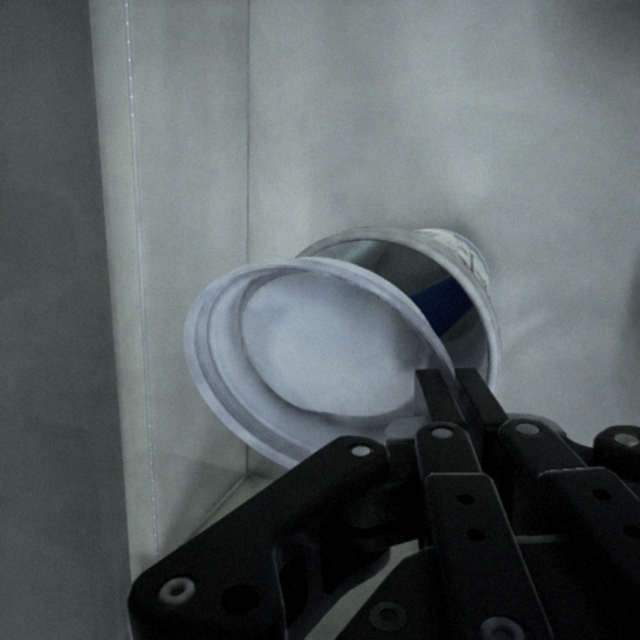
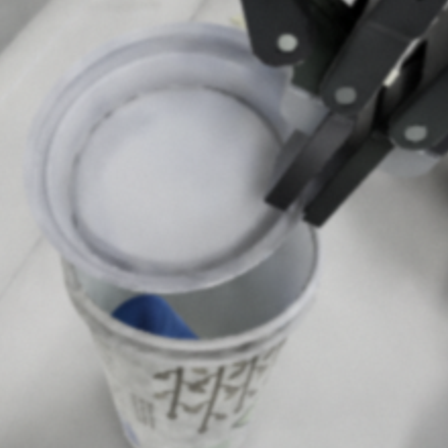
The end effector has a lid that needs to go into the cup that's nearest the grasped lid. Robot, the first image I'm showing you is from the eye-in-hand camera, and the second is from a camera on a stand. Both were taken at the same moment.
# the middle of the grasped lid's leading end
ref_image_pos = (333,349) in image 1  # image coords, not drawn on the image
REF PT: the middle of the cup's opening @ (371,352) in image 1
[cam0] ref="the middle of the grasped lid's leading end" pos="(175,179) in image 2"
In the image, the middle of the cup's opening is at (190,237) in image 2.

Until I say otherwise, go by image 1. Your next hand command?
Tilt the lid's tail end 21° up in the image, pivoting on its leading end. Move the lid 8 mm right and 6 mm down in the image. Then push it straight in.
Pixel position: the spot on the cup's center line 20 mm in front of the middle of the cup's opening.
(353,371)
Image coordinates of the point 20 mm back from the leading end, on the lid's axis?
(312,389)
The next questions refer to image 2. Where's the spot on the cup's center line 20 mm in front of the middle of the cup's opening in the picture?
(191,194)
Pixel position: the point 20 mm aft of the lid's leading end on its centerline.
(167,148)
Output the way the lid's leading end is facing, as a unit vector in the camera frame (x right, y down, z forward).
[0.20, 0.31, 0.93]
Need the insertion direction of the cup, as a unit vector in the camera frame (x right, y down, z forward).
[0.07, 0.61, 0.79]
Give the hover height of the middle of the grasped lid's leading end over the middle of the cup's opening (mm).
19 mm
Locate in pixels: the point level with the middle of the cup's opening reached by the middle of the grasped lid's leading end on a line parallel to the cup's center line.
(174,220)
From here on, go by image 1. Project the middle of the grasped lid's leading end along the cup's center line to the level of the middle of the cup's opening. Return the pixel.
(351,333)
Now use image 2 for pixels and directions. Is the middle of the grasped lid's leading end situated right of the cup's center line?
no
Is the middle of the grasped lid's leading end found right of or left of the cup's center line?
left
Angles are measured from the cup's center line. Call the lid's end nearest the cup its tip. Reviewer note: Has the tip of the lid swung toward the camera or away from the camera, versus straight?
The tip has swung 20° away from the camera.
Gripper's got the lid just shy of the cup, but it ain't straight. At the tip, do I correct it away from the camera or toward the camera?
Toward
